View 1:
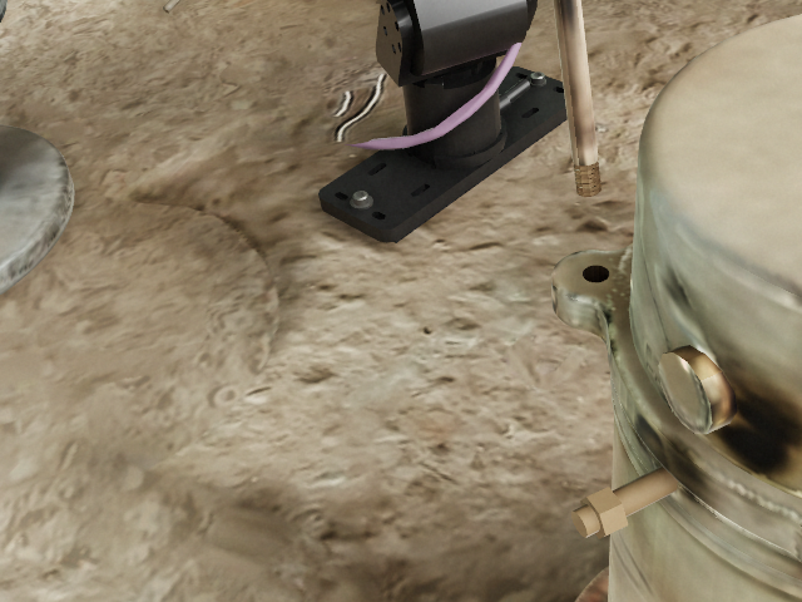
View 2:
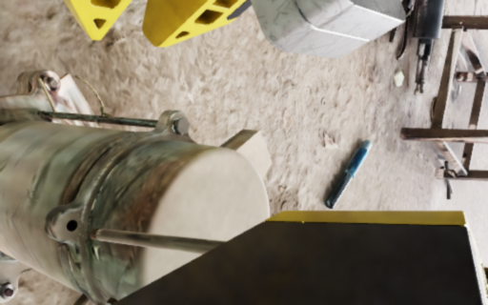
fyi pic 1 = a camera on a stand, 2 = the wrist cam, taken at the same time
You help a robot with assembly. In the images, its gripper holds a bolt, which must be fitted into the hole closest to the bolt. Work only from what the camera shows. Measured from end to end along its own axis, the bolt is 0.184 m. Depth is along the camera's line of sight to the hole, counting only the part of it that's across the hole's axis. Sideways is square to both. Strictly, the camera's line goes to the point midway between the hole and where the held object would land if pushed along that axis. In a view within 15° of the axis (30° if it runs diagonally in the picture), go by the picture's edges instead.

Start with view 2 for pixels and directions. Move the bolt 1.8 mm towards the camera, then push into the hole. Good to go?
Not yet. That move goes the wrong way. Tilt the bolt's rear end 5.6° down in the image and 10.7° away from the camera, pivoting on its leading end. Move the bolt 1.8 mm away from the camera. Then slide it straight in.
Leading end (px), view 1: (589, 192)
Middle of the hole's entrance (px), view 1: (595, 274)
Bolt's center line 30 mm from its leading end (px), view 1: (573, 54)
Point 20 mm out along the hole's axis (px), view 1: (596, 202)
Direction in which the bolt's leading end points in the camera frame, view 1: [0.20, 0.84, 0.50]
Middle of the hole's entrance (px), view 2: (72, 225)
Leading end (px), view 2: (94, 233)
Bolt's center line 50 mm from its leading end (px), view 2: (151, 240)
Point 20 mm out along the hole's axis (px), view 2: (94, 233)
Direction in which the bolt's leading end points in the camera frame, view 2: [-0.68, 0.07, 0.73]
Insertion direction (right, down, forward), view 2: [-0.77, -0.09, 0.63]
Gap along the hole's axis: 21.9 mm
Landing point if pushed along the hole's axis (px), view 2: (69, 224)
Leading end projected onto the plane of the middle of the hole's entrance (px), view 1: (588, 271)
